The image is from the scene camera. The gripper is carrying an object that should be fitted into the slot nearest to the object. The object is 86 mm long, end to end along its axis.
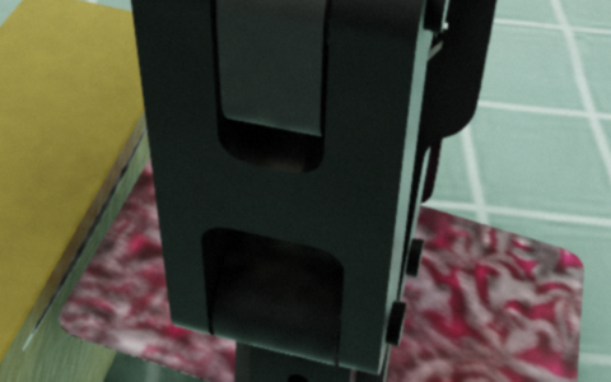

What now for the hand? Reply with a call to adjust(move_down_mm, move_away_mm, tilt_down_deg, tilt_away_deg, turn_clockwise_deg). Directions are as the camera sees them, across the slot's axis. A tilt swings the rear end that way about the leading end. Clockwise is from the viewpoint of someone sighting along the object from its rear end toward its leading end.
adjust(1.0, -3.3, -4, -1, 0)
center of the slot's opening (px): (97, 220)
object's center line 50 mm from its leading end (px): (375, 302)
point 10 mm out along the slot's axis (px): (149, 233)
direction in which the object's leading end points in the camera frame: [-0.95, -0.28, 0.15]
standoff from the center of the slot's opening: 2.2 mm
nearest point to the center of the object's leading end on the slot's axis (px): (108, 223)
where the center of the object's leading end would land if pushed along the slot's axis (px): (102, 216)
